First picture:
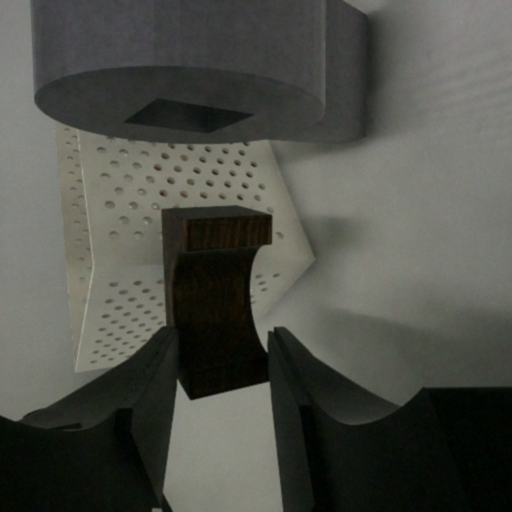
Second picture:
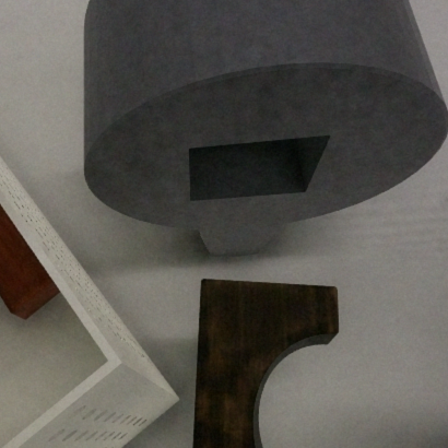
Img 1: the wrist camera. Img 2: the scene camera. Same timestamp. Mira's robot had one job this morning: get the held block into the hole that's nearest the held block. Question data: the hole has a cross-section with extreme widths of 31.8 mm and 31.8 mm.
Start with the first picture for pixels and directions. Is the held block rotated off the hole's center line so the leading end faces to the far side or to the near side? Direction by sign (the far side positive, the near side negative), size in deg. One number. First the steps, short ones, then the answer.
If it were straight, the held block would be seen about 88° from end-on
It's seen about 97° from end-on
Its rear end leans 97 - 88 = 9° to the far side, so its leading end points to the near side
So: -9
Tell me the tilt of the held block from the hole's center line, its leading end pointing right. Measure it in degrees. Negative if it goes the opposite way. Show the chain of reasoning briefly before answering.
Leading end at [214, 211]
50 mm back along its center line: [216, 349]
If it were straight, that would be at [216, 358]
The difference has a component of 1.2 px right
At about 2.86 px/mm, that's 1.2 / 2.86 = 0.4 mm
Its rear end leans asin(0.4 / 50) = 0° that way
So: 0
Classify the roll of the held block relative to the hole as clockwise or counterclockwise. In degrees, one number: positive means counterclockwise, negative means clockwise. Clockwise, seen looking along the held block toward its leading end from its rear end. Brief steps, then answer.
Across its leading end, its midline runs from [171, 213] to [253, 209]
Matched to the hole, that would run from [173, 214] to [250, 208]
So it's rolled about 8° counterclockwise
So: 8
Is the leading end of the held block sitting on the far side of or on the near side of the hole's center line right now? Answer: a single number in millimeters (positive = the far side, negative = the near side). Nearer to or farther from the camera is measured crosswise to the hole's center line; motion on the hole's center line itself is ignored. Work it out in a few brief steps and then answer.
The first picture: leading end at [214, 211], hole at [187, 118]
The second picture: leading end at [267, 292], hole at [252, 172]
Let g be the gap along the axis, d the offset away from the first picture's camera, and s the offset to the right in the first picture
s ≈ 8.4 mm
In the first picture it looks 29.2 mm out along the axis: 0.97 g + 0.24 d - 0.01 s = 29.2
In the second picture it looks -0.6 mm across the axis (right is positive): -0.95 d + 0.31 s = -0.6
Solving: g = 29.4 mm, d = 3.4 mm
So: 3.4
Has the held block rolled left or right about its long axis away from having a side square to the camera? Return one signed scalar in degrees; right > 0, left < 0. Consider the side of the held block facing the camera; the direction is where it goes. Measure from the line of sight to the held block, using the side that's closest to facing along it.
20
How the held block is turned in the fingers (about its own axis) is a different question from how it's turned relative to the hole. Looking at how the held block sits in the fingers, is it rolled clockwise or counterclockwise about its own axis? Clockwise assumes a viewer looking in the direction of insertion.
Clockwise
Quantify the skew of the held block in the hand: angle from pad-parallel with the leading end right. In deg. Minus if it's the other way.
0
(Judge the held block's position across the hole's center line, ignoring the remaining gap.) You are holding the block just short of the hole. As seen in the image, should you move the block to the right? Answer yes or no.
No
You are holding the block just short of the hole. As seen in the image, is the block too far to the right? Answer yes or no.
Yes
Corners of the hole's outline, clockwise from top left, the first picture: [122, 122], [157, 98], [256, 114], [208, 133]
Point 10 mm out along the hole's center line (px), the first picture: [187, 150]
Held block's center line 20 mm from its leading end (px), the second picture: [267, 377]
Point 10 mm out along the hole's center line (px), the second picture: [257, 207]
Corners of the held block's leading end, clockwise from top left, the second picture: [200, 277], [337, 285], [327, 305], [214, 297]
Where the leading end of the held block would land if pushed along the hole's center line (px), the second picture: [251, 186]
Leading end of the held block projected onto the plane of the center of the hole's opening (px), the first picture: [213, 121]
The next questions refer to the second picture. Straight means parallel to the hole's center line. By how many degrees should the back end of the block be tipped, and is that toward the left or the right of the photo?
9°, toward the right.
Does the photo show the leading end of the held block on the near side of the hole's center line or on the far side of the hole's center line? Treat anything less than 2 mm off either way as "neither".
Far side
